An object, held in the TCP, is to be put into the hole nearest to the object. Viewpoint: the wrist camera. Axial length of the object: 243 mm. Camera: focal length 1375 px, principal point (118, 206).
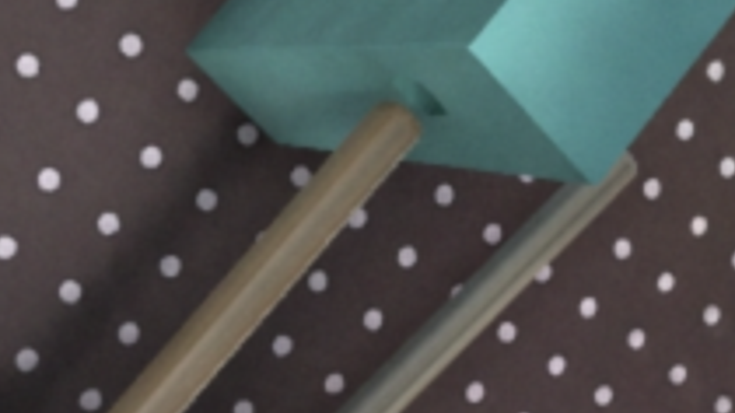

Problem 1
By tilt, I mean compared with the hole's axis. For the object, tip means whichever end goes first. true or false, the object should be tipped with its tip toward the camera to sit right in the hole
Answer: false

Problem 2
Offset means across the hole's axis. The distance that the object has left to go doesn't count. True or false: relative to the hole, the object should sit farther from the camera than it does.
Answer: False

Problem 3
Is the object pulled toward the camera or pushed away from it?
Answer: pushed

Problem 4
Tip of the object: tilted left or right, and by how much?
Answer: Right by 2°

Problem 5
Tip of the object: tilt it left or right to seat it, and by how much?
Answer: Left by 2°

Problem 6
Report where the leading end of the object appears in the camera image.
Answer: (405, 111)

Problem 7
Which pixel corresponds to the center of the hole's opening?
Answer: (418, 96)

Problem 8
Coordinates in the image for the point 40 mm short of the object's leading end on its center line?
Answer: (186, 364)

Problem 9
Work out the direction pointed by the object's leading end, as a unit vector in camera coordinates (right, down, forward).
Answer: [0.66, -0.75, 0.07]

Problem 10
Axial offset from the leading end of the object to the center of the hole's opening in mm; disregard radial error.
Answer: 1.9 mm

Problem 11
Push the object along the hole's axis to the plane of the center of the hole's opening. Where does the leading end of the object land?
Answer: (415, 100)

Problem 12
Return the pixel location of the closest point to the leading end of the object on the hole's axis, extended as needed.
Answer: (409, 107)

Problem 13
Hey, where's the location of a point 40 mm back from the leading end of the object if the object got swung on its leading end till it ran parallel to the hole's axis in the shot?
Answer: (194, 369)

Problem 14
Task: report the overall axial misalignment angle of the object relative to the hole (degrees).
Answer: 4 degrees
